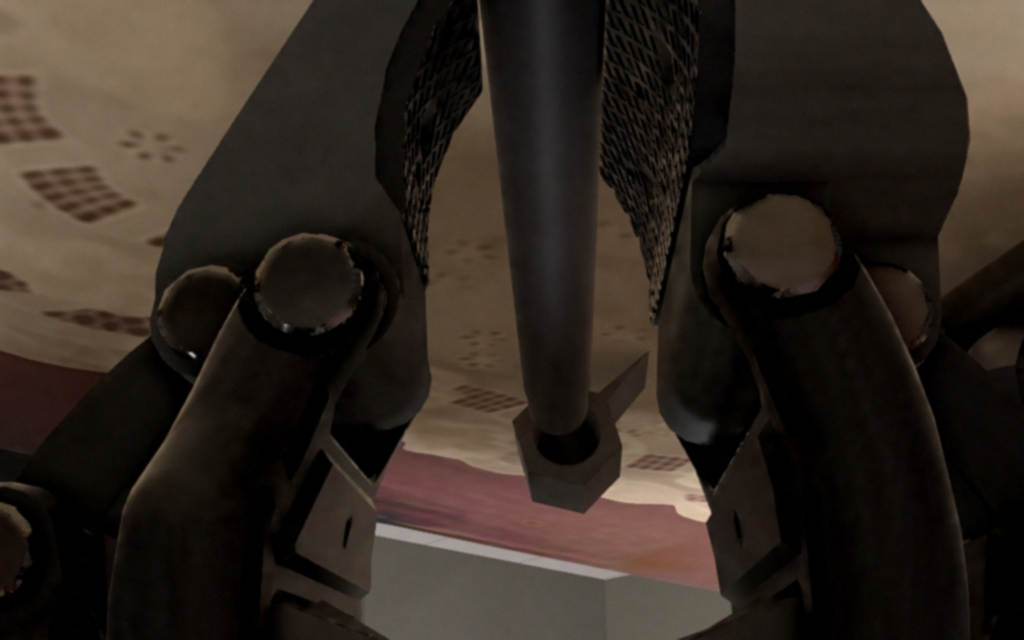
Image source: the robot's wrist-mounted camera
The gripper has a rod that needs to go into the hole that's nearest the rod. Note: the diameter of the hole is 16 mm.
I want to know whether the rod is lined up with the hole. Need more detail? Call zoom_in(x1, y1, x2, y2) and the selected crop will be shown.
zoom_in(420, 310, 630, 520)
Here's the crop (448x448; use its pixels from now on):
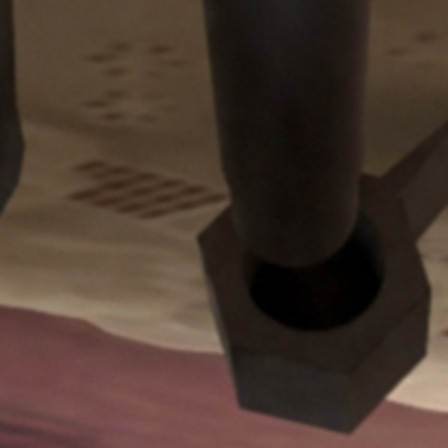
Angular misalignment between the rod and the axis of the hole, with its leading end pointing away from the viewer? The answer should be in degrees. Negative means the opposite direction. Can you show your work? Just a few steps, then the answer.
If it were straight, the rod would be seen about 19° from end-on
It's seen about 18° from end-on
Its tail end leans 19 - 18 = 1° toward the viewer, so its leading end points away from the viewer
Final answer: 1
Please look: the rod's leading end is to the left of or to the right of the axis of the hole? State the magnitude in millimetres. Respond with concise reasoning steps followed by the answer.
Leading end at [294, 208], hole at [313, 261]
Gap along the axis ≈ 25.6 mm
Pushed straight in, it lands at [300, 284]
Its miss has a component of 14.7 px to the left
Scale that way ≈ 9.06 px/mm
Offset = 14.7 / 9.06 = 1.6 mm
Final answer: Left, 1.6 mm
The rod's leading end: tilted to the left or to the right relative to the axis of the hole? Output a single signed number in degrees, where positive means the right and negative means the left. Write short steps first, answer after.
Leading end at [294, 208]
30 mm back along its center line: [290, 104]
If it were straight, that would be at [285, 99]
The difference has a component of 4.2 px to the right
At about 11.04 px/mm, that's 4.2 / 11.04 = 0.4 mm
Its tail end leans asin(0.4 / 30) = 1° that way, so its leading end points to the left
Final answer: -1
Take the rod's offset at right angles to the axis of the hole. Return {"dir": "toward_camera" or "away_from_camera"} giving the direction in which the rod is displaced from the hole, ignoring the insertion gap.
{"dir": "toward_camera"}
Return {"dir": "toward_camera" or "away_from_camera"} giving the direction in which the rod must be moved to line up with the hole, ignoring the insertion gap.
{"dir": "away_from_camera"}
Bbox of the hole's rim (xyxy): [241, 193, 385, 331]
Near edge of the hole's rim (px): [318, 331]
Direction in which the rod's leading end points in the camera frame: [0.05, 0.38, 0.92]
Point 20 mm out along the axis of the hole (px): [309, 201]
